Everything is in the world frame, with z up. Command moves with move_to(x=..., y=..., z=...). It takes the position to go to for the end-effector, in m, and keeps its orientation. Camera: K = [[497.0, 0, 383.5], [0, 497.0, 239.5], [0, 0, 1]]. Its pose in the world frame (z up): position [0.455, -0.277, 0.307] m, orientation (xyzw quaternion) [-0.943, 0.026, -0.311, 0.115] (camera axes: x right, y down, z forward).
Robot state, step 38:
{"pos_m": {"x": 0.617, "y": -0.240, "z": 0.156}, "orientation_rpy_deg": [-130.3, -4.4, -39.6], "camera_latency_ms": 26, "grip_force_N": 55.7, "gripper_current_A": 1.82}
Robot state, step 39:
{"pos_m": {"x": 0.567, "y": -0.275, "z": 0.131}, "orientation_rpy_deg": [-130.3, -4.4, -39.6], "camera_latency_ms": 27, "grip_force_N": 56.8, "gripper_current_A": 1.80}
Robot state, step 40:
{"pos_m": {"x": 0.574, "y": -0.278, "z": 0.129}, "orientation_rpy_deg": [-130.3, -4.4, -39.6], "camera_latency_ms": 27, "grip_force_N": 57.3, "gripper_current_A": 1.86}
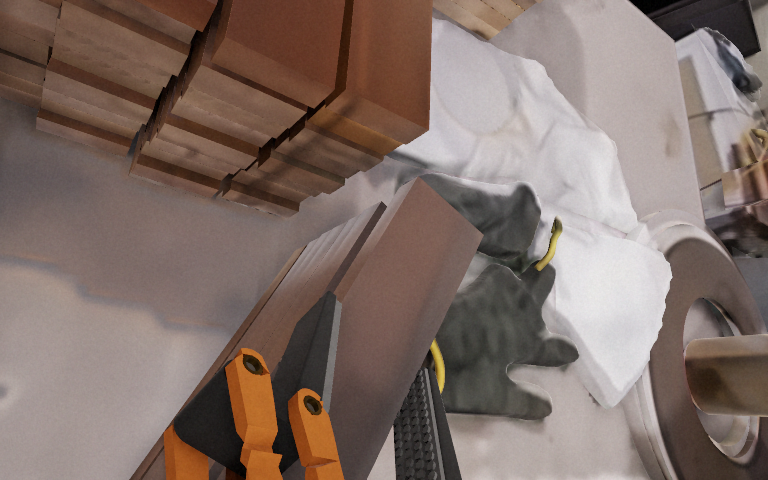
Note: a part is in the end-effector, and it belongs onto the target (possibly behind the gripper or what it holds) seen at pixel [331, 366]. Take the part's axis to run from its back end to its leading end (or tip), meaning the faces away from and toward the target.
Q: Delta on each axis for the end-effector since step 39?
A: {"x": 0.007, "y": -0.003, "z": -0.002}
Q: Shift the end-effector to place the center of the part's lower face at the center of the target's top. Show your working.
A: Now at {"x": 0.574, "y": -0.278, "z": 0.129}
Move by {"x": 0.000, "y": 0.000, "z": -0.014}
x: 0.574 + 0.000 = 0.574
y: -0.278 + 0.000 = -0.278
z: 0.129 - 0.014 = 0.115
So: move_to(x=0.574, y=-0.278, z=0.115)
